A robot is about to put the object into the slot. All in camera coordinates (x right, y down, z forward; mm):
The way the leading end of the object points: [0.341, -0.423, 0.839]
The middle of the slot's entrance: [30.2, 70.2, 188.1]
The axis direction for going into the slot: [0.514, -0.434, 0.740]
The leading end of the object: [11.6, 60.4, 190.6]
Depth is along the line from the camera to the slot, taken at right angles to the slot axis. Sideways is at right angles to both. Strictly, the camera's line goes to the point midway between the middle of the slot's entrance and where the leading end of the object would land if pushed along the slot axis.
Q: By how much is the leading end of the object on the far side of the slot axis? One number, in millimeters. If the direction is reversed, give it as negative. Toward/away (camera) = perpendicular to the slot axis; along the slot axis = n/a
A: -1
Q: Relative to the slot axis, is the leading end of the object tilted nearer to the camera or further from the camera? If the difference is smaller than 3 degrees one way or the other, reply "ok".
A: Further
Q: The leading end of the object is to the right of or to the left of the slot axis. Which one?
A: Left
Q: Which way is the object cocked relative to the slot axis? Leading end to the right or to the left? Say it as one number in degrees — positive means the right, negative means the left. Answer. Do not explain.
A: -9
